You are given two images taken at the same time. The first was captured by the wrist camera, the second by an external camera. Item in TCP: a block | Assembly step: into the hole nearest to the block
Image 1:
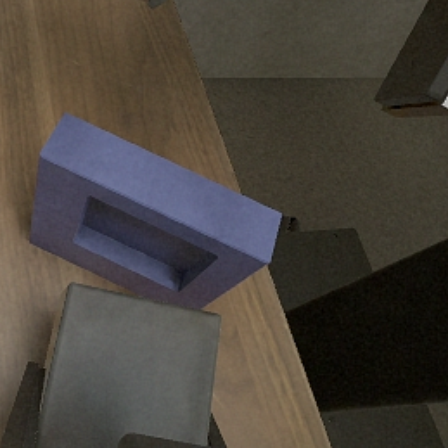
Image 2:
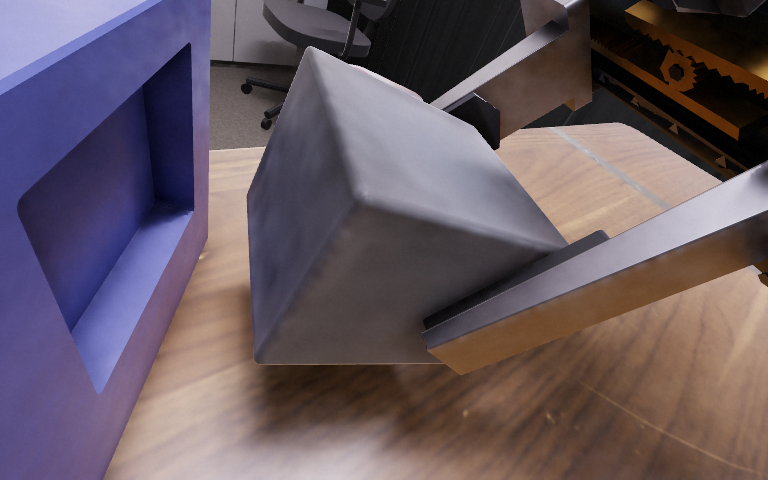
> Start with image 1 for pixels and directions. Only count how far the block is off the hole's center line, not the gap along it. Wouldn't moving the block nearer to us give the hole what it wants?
No
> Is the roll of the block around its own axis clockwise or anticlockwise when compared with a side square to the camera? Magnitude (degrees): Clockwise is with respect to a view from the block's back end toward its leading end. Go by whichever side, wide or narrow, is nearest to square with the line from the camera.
Clockwise, 11.3°
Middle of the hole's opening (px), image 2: (147, 208)
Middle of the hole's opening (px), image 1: (138, 248)
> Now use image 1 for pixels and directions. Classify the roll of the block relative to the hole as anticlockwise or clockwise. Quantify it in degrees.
Clockwise, 1.6°
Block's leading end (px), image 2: (280, 195)
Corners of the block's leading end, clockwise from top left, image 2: (306, 41), (361, 195), (251, 367), (244, 195)
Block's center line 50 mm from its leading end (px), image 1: (108, 441)
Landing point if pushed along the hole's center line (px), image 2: (156, 167)
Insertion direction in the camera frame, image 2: [-0.95, -0.20, -0.25]
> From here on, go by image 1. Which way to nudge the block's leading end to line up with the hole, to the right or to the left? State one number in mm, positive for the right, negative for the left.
-6.3
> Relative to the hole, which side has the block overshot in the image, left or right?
Right
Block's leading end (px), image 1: (133, 301)
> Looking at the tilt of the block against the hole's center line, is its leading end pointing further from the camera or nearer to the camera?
Nearer
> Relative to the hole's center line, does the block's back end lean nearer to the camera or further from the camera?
Further
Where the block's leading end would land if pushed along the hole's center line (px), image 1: (154, 249)
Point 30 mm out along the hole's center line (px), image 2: (298, 238)
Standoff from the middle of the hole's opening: 24.5 mm
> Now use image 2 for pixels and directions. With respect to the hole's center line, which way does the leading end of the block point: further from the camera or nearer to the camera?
Nearer
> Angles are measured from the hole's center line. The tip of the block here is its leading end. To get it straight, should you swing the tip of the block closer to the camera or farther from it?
farther
